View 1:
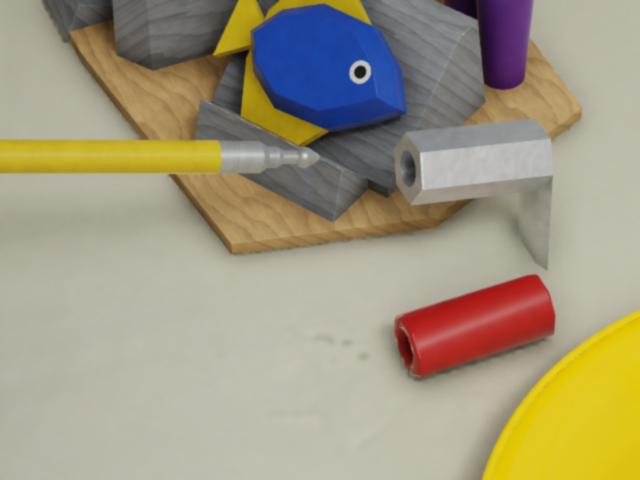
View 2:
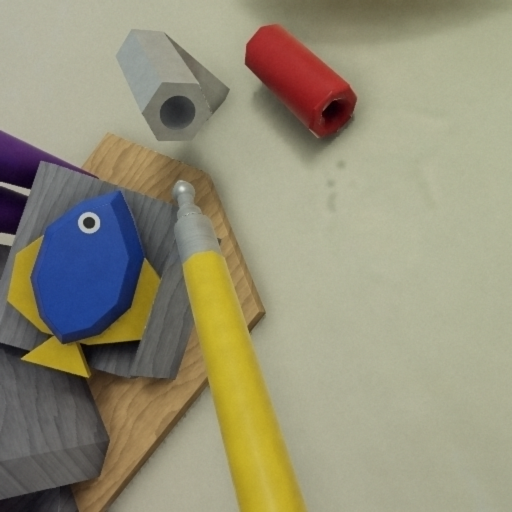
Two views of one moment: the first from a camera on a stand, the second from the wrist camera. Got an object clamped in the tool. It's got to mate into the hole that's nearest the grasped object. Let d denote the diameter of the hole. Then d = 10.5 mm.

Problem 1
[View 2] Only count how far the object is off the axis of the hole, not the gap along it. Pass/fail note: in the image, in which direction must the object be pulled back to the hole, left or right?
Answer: Right
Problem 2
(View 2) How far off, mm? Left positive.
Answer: 8.0 mm
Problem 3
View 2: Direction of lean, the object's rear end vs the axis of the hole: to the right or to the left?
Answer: left
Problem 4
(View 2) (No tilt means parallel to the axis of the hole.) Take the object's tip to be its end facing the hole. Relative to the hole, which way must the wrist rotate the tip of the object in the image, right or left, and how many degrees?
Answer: Left, 6 degrees
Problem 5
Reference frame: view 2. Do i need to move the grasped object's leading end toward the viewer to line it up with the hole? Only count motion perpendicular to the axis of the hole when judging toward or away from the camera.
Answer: yes
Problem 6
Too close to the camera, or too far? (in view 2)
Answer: Too far.
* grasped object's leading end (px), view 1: x=318, y=157
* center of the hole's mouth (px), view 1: x=407, y=168
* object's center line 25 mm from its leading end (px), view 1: x=234, y=157
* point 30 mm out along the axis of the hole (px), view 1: x=309, y=179
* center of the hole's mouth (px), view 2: x=177, y=113
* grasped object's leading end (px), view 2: x=180, y=182
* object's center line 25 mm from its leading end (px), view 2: x=199, y=249
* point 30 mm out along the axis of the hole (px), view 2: x=210, y=170
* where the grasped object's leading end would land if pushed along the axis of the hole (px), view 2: x=158, y=136
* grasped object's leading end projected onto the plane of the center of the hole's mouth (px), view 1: x=396, y=149
